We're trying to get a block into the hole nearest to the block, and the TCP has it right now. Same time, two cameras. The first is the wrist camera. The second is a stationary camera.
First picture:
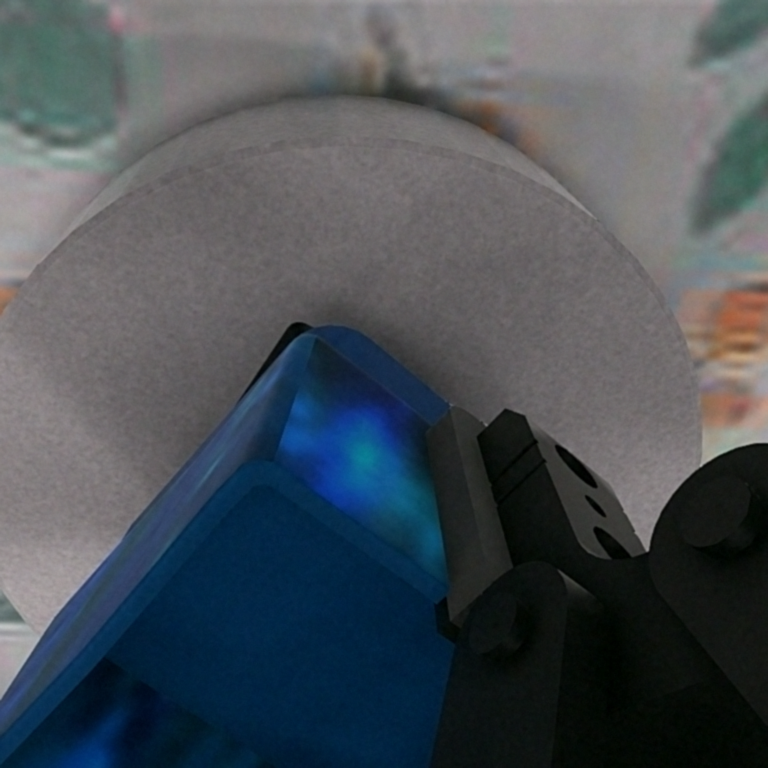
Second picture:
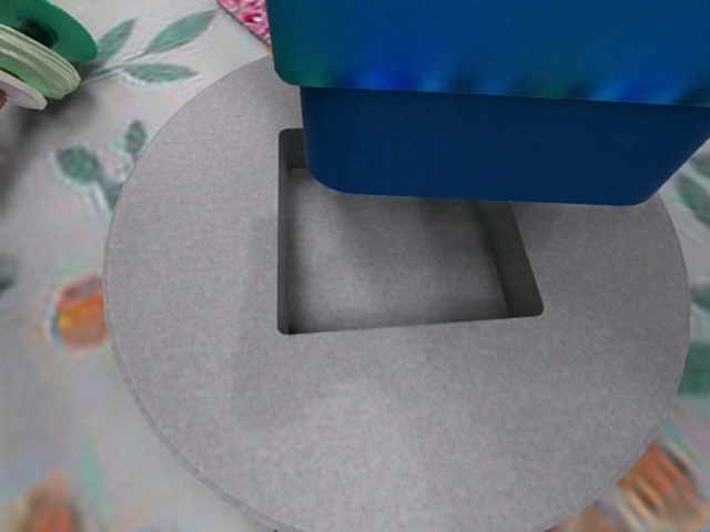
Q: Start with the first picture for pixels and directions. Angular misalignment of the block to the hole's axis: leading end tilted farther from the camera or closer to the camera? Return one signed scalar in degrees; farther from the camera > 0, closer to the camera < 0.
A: 7
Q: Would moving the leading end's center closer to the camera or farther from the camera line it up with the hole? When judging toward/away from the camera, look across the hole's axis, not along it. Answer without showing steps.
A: Farther
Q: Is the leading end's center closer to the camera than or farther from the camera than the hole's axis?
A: Closer
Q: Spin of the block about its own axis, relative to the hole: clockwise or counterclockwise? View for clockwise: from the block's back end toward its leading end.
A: Clockwise
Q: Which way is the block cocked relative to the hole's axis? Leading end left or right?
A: Right
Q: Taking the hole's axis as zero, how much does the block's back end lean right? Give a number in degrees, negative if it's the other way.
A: -6
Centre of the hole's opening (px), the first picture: (347, 508)
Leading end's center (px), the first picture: (351, 545)
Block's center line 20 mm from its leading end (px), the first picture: (341, 624)
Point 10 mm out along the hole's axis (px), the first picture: (349, 540)
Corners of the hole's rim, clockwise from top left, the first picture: (296, 314), (559, 466), (386, 658), (136, 550)
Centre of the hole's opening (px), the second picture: (396, 210)
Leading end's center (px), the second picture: (461, 97)
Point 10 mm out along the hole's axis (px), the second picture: (401, 186)
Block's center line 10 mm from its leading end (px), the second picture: (476, 44)
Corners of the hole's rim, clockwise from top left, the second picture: (278, 128), (483, 118), (546, 315), (277, 336)
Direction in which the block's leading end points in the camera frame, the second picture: [-0.04, 0.57, 0.82]
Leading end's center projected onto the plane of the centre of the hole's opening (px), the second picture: (431, 183)
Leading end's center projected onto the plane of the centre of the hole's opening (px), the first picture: (343, 452)
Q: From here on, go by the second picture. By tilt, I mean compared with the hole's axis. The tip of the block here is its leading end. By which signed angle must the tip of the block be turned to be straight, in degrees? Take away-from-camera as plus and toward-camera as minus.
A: +9°
